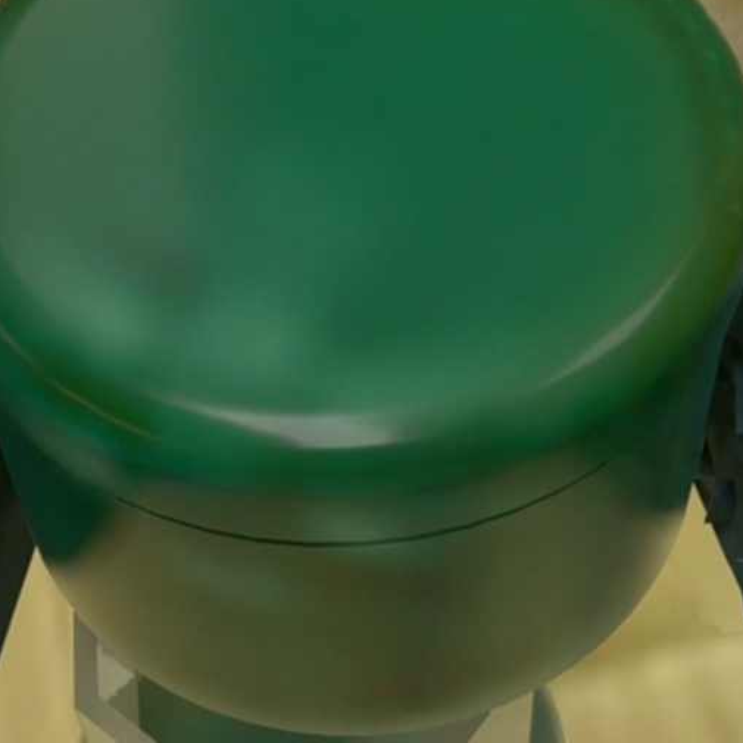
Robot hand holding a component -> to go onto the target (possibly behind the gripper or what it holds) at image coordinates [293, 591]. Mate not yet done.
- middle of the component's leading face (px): (352, 416)
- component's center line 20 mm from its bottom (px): (334, 155)
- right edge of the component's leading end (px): (686, 384)
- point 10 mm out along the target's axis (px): (282, 505)
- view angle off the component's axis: 33.4 deg
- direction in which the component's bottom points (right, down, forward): [0.07, 0.66, 0.75]
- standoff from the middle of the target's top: 19.0 mm
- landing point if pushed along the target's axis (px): (363, 594)
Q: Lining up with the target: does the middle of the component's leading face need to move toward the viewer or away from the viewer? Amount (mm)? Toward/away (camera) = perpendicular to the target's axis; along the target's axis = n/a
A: away, 0.6 mm
